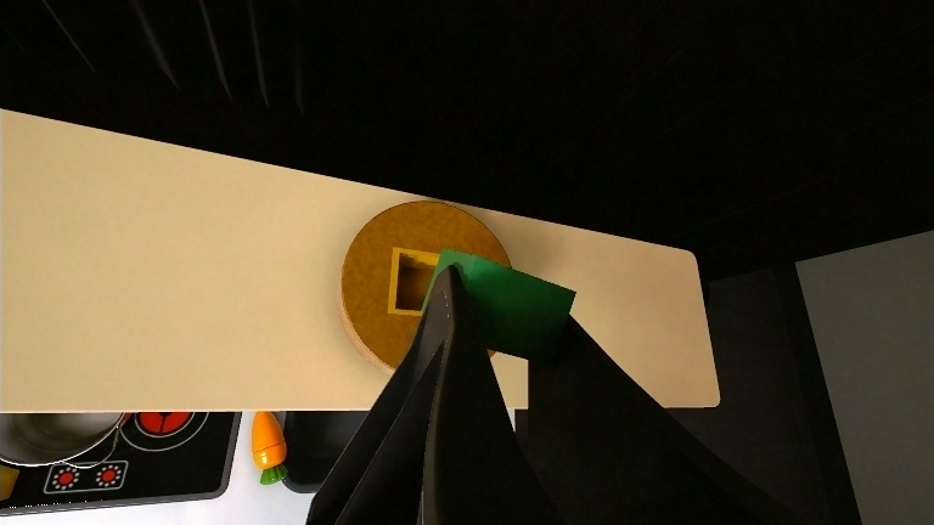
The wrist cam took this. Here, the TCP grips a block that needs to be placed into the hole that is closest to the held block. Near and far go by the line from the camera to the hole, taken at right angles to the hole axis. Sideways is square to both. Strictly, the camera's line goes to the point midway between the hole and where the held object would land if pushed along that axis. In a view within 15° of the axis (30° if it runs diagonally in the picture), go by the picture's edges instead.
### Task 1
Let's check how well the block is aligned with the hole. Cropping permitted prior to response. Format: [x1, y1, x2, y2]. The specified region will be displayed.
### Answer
[340, 190, 570, 420]
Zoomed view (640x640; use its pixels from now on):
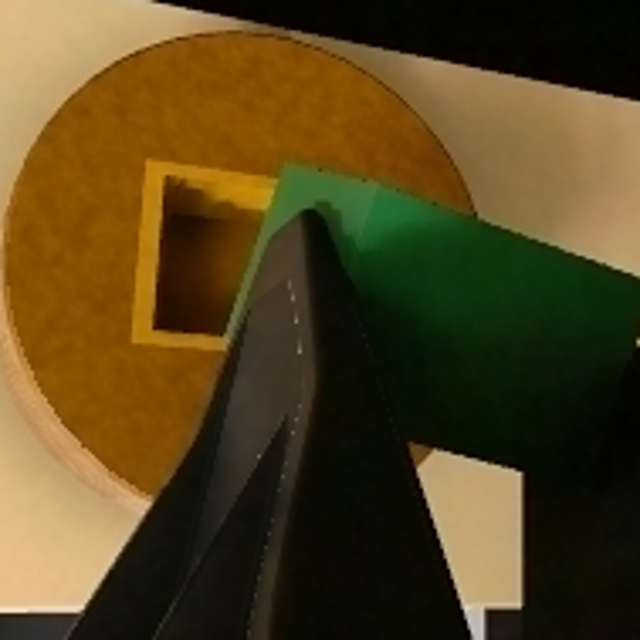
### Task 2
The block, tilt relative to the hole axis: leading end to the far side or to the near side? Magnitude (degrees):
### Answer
far side, 14°
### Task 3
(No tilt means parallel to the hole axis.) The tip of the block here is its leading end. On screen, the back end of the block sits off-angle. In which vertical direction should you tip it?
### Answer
Up
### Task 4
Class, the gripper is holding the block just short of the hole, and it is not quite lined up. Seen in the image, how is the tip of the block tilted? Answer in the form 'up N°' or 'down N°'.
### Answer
up 17°
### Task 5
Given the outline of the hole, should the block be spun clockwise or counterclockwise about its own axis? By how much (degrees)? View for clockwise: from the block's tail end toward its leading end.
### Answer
counterclockwise, 11°
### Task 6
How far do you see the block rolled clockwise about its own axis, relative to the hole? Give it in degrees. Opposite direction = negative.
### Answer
11
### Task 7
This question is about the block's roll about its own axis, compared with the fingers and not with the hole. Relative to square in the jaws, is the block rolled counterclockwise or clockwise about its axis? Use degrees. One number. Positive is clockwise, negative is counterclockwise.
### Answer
1
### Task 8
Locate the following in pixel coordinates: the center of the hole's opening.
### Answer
x=269, y=263
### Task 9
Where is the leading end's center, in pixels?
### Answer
x=373, y=286
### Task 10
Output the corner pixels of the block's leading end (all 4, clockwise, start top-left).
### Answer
x=284, y=161, x=509, y=241, x=454, y=401, x=223, y=336
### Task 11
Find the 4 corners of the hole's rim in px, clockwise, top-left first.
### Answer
x=164, y=174, x=372, y=204, x=370, y=349, x=152, y=330
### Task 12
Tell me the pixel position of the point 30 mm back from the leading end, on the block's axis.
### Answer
x=461, y=330
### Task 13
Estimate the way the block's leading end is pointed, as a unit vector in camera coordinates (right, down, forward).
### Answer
[-0.33, -0.10, 0.94]
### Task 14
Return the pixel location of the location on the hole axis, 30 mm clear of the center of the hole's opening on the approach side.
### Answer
x=331, y=220
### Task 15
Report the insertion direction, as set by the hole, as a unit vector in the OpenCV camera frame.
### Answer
[-0.38, 0.27, 0.88]
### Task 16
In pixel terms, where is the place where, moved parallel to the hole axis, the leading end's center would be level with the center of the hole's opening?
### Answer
x=295, y=324
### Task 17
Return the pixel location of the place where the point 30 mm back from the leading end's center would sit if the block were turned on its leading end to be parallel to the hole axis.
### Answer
x=473, y=237
